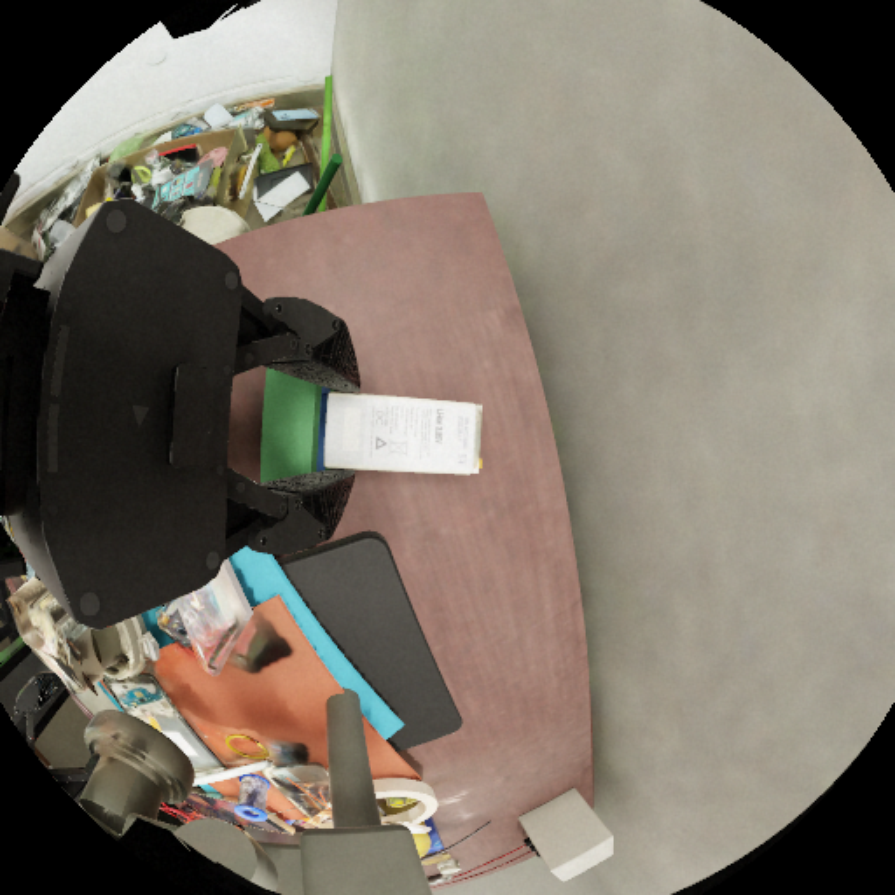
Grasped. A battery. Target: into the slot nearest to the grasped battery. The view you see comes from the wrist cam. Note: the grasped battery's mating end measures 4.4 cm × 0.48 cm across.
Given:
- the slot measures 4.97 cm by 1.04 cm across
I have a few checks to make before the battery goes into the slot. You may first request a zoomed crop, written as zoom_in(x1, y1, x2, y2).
zoom_in(260, 290, 580, 610)
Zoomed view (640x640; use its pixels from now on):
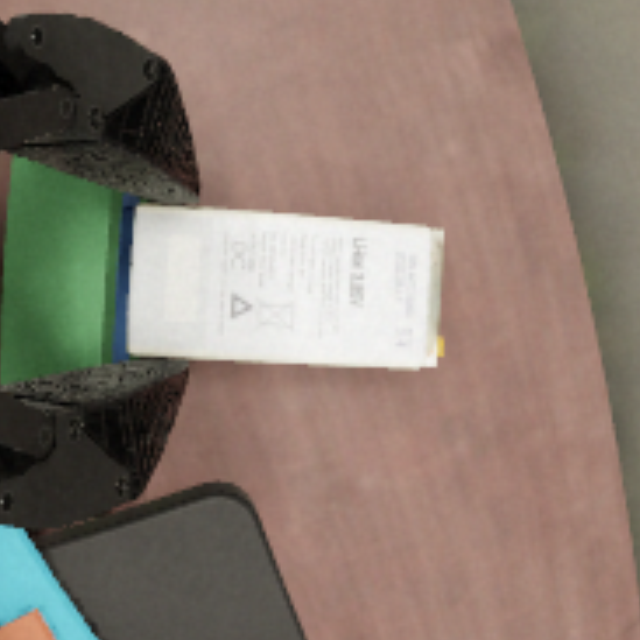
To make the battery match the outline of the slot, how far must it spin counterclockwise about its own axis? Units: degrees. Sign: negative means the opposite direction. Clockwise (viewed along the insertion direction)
4
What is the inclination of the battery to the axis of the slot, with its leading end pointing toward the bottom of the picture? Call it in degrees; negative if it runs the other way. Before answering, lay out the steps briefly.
Leading end at x=130, y=278
50 mm back along its center line: x=299, y=289
If it were straight, that would be at x=297, y=291
The difference has a component of 2.5 px toward the top of the picture
At about 3.51 px/mm, that's 2.5 / 3.51 = 0.7 mm
Its tail end leans asin(0.7 / 50) = 1° that way, so its leading end points toward the bottom of the picture
So: 1
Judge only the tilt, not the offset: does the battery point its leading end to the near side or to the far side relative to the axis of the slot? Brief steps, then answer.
If it were straight, the battery would be seen about 65° from end-on
It's seen about 84° from end-on
Its tail end leans 84 - 65 = 19° to the far side, so its leading end points to the near side
So: near side
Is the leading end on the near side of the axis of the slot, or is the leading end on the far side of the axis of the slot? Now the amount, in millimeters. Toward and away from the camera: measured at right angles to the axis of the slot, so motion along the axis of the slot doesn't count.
Can't tell exactly from this view: somewhere between 13.0 mm to the near side and 2.0 mm to the near side. A closer look or another angle would help.
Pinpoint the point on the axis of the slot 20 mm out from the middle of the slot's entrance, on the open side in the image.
x=185, y=292
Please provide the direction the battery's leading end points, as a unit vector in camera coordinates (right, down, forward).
[-0.97, -0.06, -0.25]
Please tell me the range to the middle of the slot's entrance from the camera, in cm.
21.8 cm
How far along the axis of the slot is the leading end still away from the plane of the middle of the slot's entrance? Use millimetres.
5.0 mm
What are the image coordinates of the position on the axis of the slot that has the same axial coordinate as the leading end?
x=139, y=289
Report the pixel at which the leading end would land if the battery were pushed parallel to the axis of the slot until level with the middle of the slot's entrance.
x=114, y=277
